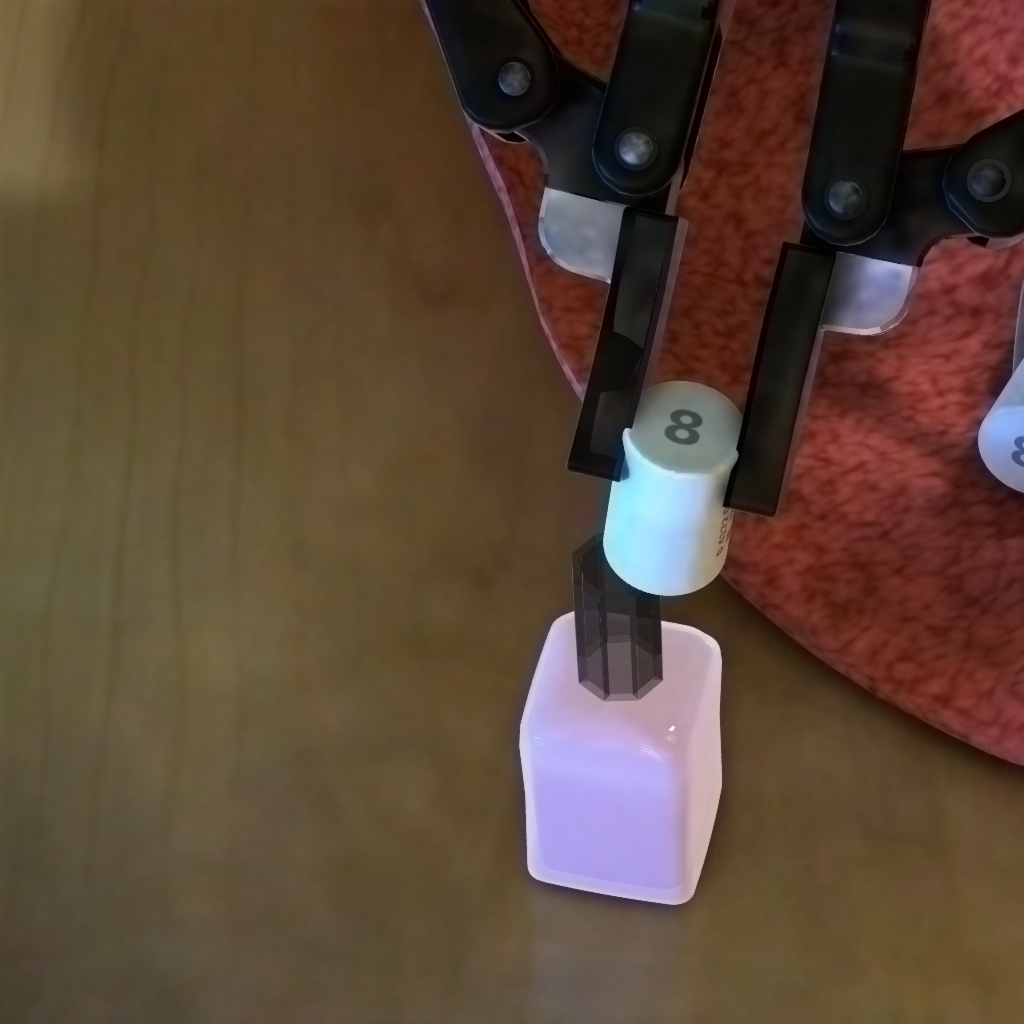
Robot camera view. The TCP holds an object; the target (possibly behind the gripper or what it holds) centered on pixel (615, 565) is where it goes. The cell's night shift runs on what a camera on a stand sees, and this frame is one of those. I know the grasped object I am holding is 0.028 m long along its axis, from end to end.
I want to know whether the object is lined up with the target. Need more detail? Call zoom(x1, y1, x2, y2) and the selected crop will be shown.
zoom(530, 330, 840, 640)
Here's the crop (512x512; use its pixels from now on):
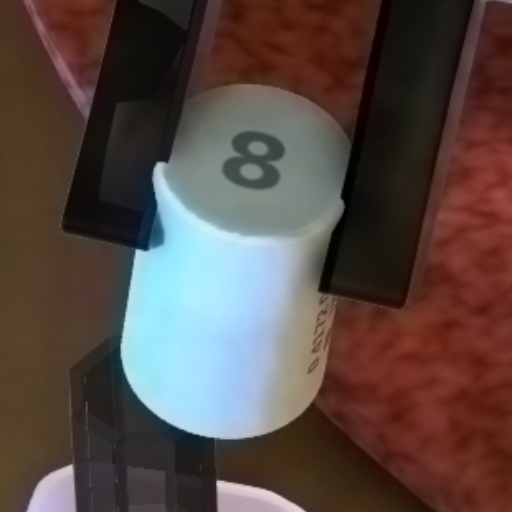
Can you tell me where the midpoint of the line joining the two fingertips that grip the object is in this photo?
(237, 264)
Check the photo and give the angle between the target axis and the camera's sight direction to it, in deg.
41
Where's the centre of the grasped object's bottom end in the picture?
(222, 357)
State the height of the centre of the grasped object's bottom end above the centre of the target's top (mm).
6.5
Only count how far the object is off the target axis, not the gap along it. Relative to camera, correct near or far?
Far
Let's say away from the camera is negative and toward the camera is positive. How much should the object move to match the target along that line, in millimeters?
-2.2 mm
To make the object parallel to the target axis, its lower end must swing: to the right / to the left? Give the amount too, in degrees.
6° right
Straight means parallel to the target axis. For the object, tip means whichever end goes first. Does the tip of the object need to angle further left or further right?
Further right
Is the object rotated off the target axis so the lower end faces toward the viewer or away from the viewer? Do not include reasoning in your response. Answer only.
away
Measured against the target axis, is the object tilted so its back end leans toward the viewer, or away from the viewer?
toward
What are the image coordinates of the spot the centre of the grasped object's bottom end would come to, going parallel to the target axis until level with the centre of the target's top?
(223, 405)
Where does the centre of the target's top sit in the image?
(141, 388)
